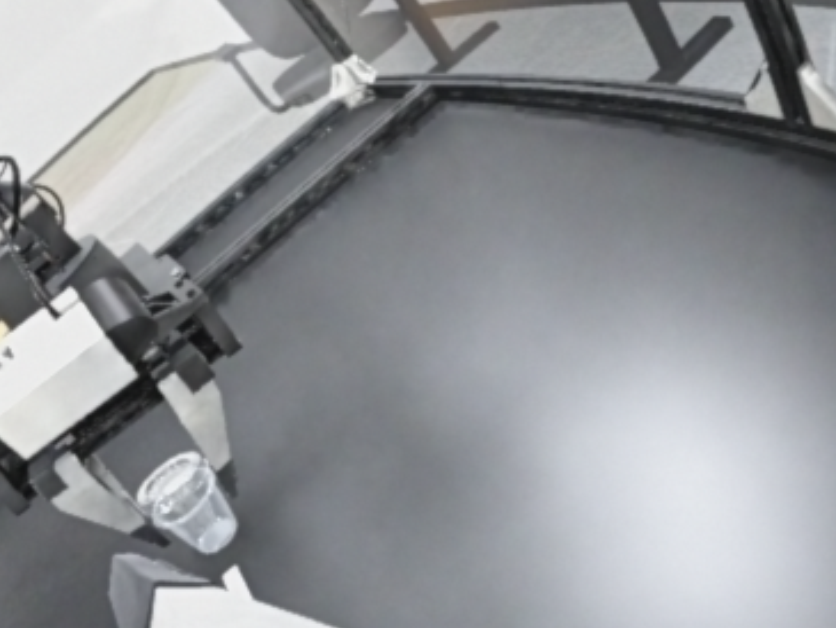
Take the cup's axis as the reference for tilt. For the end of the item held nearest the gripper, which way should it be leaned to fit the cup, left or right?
left
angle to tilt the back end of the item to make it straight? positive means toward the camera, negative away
+7°
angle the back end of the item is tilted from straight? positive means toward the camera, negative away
-7°
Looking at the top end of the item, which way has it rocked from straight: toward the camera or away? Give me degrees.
Away from the camera, 7°
